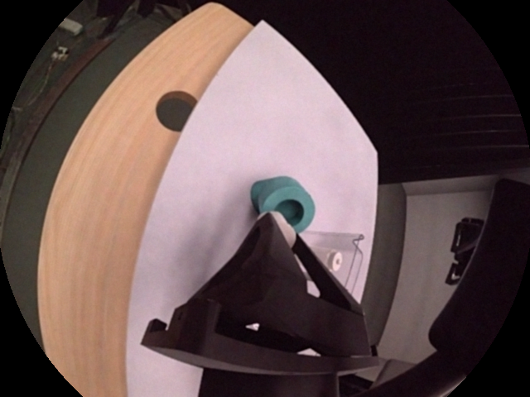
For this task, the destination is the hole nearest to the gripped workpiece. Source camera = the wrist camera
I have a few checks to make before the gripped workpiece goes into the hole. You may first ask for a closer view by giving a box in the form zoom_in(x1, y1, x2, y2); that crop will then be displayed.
zoom_in(190, 140, 320, 270)
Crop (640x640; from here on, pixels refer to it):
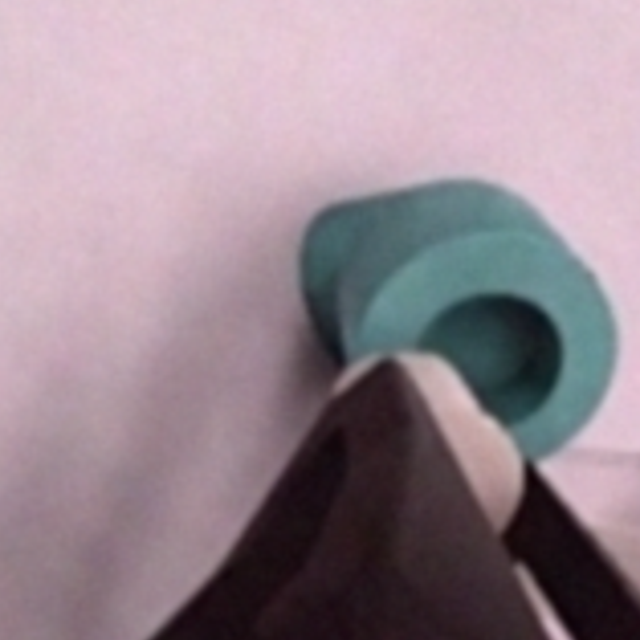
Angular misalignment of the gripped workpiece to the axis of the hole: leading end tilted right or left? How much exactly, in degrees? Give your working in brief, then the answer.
Leading end at (397, 416)
10 mm back along its center line: (409, 442)
If it were straight, that would be at (404, 447)
The difference has a component of 6.0 px right
At about 6.34 px/mm, that's 6.0 / 6.34 = 0.9 mm
Its back end leans asin(0.9 / 10) = 5° that way, so its leading end points left
So: left, 5°
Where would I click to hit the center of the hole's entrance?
(488, 365)
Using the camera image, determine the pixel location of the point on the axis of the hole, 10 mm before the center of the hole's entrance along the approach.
(501, 393)
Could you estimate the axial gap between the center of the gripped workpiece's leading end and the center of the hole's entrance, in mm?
3.6 mm
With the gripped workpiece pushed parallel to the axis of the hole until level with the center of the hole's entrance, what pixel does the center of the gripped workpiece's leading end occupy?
(394, 405)
